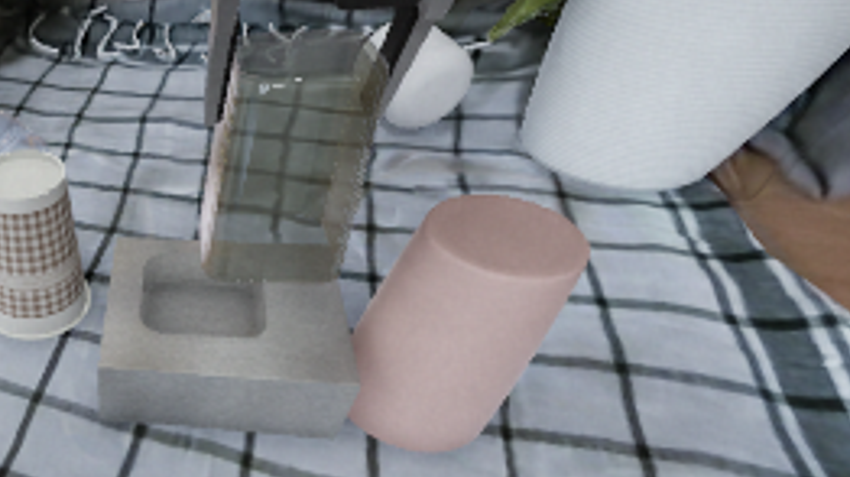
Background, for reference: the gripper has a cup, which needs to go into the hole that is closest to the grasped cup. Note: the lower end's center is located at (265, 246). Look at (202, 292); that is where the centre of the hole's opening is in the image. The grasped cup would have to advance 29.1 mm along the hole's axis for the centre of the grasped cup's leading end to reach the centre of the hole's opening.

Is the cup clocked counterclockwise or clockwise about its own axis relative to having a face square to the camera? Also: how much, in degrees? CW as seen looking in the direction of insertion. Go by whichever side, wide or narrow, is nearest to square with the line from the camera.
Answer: Counterclockwise, 12°
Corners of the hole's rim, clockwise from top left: (145, 252), (260, 257), (269, 339), (138, 331)
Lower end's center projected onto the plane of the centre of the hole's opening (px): (254, 289)

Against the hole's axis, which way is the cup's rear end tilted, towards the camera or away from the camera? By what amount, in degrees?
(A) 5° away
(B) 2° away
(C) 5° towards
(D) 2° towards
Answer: A
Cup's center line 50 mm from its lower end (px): (284, 151)

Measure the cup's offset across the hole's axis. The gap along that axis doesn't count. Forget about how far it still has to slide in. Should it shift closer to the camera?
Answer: Yes

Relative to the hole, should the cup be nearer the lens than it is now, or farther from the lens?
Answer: Nearer

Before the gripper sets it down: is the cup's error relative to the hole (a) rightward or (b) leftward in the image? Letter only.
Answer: a
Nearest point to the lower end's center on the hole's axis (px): (209, 250)
